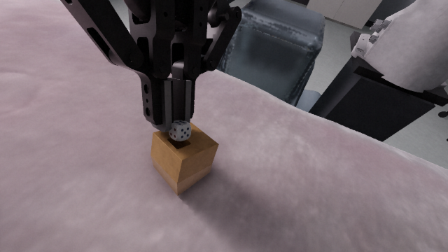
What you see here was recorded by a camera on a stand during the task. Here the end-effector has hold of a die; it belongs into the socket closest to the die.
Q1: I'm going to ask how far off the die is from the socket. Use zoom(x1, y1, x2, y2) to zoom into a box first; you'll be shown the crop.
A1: zoom(120, 90, 220, 190)
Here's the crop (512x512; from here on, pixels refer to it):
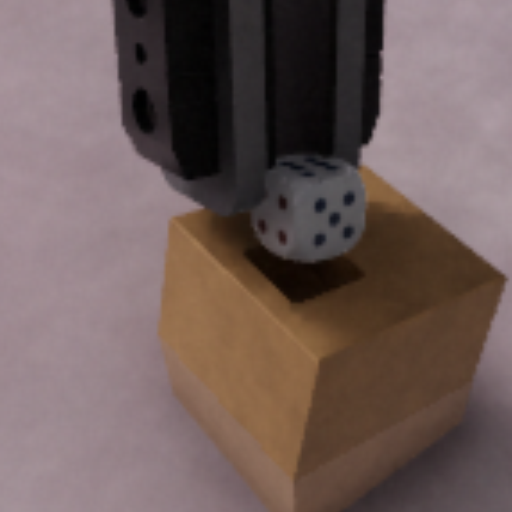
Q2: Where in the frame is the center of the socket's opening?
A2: [304, 264]
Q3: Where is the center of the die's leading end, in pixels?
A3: [308, 245]
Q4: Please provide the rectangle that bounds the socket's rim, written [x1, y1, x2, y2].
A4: [239, 228, 368, 304]
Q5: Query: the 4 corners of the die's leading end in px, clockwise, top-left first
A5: [248, 241], [318, 223], [367, 249], [297, 269]
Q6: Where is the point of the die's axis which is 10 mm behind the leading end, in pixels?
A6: [309, 182]
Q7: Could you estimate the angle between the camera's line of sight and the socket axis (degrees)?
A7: 53
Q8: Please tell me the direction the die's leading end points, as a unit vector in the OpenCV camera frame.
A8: [-0.09, 0.94, 0.32]
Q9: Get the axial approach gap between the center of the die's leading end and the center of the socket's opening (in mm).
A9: 3
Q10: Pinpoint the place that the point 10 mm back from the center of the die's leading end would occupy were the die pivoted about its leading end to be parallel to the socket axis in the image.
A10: [319, 189]
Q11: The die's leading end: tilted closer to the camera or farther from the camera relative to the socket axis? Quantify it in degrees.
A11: 13 degrees closer
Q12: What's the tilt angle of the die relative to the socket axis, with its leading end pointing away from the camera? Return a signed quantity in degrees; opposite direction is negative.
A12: -13
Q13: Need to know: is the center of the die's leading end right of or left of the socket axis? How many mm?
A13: 0 mm
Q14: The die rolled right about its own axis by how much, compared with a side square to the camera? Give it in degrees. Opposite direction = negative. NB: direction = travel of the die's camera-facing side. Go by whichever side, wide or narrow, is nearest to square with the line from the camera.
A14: 35
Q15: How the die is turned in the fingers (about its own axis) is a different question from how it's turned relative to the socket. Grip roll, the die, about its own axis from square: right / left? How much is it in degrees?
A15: 1 degree left
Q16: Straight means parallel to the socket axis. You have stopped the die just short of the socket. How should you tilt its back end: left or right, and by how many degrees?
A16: Right, 9°
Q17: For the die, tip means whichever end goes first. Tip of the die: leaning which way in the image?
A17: Right
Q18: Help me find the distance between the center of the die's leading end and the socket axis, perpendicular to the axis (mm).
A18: 0
